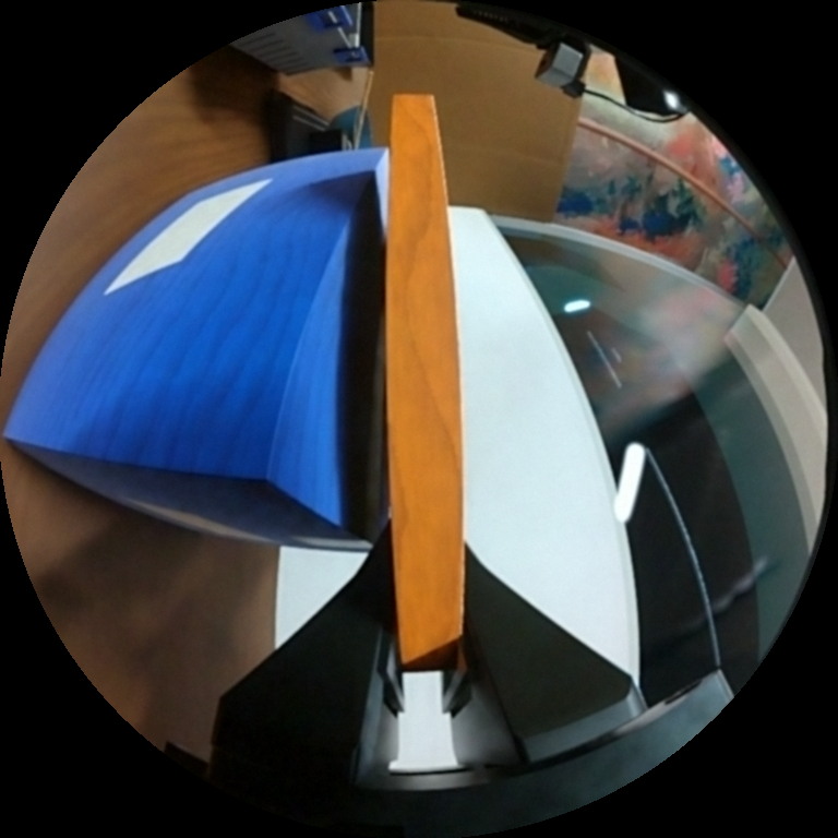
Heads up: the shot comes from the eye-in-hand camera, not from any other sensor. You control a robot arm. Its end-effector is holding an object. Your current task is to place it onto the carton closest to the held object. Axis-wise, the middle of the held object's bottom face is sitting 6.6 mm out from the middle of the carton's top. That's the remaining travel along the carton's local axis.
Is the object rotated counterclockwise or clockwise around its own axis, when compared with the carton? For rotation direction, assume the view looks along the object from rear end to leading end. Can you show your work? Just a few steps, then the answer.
Across its leading end, its midline runs from (395, 211) to (402, 555)
Matched to the carton, that would run from (397, 263) to (400, 580)
So it's rolled about 28° counterclockwise
So: Counterclockwise
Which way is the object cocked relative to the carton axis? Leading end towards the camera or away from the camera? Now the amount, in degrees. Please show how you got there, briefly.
If it were straight, the object would be seen about 87° from end-on
It's seen about 89° from end-on
Its rear end leans 89 - 87 = 2° away from the camera, so its leading end points towards the camera
So: 2 deg towards
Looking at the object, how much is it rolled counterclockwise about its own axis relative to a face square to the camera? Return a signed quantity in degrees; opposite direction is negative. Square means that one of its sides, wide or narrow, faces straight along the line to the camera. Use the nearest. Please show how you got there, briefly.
Across its leading end, its midline runs from (395, 211) to (402, 555)
Square to the camera, that would run from (395, 191) to (403, 537)
So it's rolled about 12° clockwise
So: -12
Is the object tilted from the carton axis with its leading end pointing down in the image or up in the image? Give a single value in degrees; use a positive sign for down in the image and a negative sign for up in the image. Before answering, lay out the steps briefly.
Leading end at (396, 364)
10 mm back along its center line: (427, 363)
If it were straight, that would be at (427, 364)
The difference has a component of 0.6 px up in the image
At about 3.12 px/mm, that's 0.6 / 3.12 = 0.2 mm
Its rear end leans asin(0.2 / 10) = 1° that way, so its leading end points down in the image
So: 1
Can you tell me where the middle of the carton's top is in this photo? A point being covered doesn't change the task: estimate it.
(382, 345)
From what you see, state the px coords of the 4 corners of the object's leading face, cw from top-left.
(392, 94), (398, 274), (403, 511), (402, 674)
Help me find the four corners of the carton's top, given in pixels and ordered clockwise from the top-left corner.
(388, 146), (395, 332), (389, 554), (264, 484)
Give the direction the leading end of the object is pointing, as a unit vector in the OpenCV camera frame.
[-1.00, 0.03, -0.05]
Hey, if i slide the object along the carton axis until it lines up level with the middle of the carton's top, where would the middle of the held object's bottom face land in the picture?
(375, 364)
